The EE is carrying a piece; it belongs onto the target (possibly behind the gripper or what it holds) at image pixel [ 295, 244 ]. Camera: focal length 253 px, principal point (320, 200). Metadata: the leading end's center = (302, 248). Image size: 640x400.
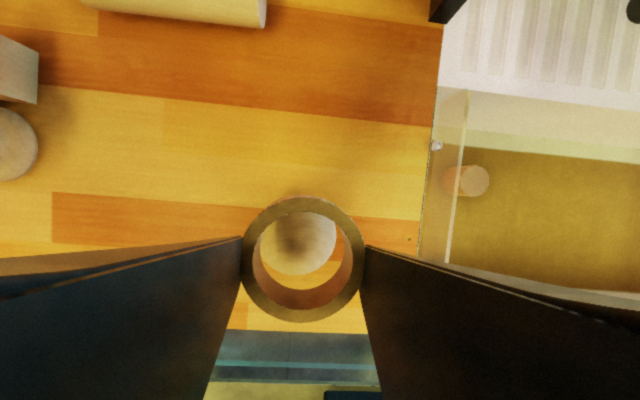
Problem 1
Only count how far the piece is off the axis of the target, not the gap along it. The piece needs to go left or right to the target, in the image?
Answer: Left

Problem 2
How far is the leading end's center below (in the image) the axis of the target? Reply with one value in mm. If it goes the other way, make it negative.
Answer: -2

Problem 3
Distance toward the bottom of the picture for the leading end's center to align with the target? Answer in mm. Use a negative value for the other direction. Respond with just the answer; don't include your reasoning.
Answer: 2

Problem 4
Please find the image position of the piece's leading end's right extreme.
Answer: (355, 247)

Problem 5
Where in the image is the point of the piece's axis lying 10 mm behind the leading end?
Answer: (303, 256)

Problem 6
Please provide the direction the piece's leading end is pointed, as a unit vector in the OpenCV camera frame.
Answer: [-0.08, -0.08, 0.99]

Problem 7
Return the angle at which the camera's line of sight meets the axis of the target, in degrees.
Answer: 14.6°

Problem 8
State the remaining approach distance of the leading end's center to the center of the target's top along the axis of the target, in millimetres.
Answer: Hard to tell from nearly end-on: roughly 9 to 21 mm. A look from the side would help.

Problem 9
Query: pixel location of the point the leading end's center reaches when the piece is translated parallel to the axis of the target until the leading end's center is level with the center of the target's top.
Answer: (302, 239)
